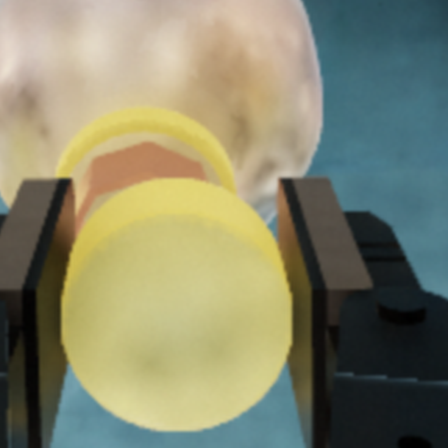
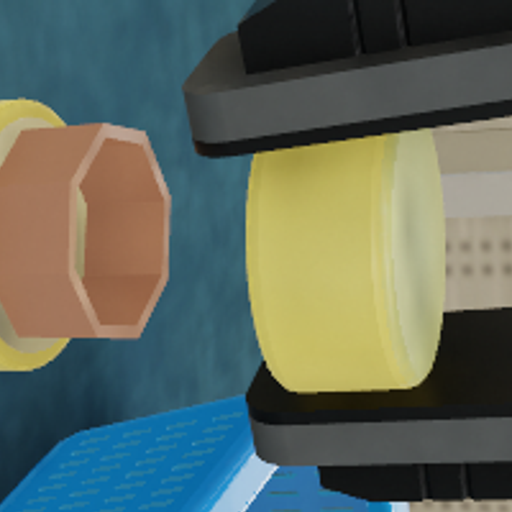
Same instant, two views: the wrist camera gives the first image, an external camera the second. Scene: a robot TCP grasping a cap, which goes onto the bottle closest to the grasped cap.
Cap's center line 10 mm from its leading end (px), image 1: (176, 312)
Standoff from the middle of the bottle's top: 15 mm
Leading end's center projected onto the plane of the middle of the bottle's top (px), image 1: (174, 216)
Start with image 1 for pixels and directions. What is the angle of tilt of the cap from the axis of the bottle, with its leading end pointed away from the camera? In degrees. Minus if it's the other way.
8
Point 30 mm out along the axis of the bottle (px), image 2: (402, 223)
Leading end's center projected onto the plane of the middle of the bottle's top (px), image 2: (147, 255)
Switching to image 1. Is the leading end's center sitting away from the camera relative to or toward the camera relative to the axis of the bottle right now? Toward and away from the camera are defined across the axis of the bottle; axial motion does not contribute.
Toward
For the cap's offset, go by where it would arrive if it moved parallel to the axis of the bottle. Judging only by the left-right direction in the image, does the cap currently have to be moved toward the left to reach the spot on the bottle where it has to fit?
Yes
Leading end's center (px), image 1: (175, 277)
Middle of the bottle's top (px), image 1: (143, 243)
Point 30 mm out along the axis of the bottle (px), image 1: (139, 377)
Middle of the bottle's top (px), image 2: (121, 233)
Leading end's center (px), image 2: (282, 252)
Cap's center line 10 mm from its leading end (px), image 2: (381, 244)
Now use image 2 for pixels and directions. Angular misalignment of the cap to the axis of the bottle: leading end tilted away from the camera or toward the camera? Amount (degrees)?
Toward, 8 degrees
